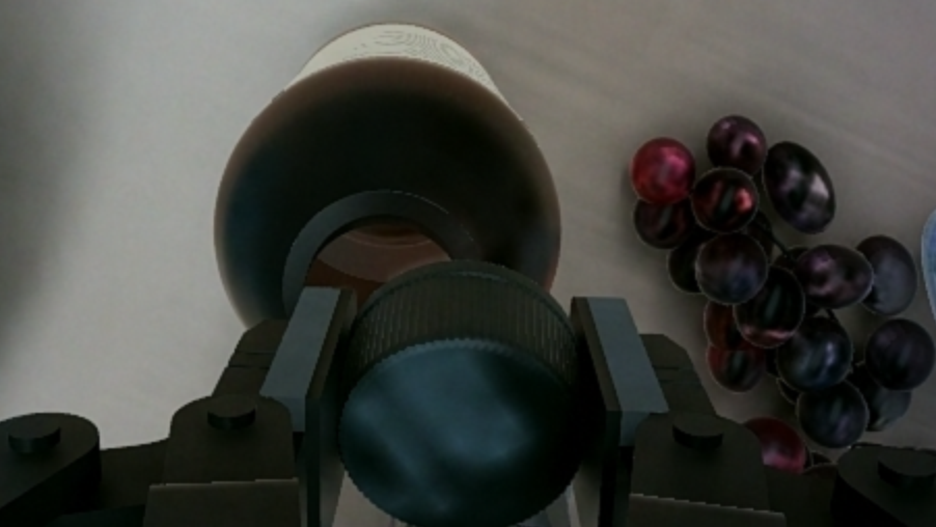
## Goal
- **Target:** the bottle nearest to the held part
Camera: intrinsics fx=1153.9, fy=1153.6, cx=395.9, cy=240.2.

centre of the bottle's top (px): x=383, y=290
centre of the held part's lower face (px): x=461, y=361
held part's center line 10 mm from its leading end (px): x=460, y=406
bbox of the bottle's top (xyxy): [282, 191, 485, 385]
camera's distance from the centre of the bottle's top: 18.2 cm
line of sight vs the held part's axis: 34°
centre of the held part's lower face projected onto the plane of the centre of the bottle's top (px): x=452, y=292
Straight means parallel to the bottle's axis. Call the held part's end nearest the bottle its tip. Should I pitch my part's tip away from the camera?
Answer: Yes.
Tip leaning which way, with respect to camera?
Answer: Toward the camera.
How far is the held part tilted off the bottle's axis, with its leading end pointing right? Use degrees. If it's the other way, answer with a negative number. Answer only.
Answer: 4
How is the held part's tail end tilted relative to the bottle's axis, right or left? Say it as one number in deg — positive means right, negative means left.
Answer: -4
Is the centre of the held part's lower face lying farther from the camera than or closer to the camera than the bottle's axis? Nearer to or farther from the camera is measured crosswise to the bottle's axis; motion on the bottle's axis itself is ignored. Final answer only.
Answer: farther
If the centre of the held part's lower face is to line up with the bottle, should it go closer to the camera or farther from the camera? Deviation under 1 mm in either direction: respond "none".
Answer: none
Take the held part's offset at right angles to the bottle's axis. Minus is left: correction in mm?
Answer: -10.8 mm
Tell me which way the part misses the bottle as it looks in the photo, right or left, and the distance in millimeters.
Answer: Right, 10.8 millimeters
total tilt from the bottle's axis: 14°
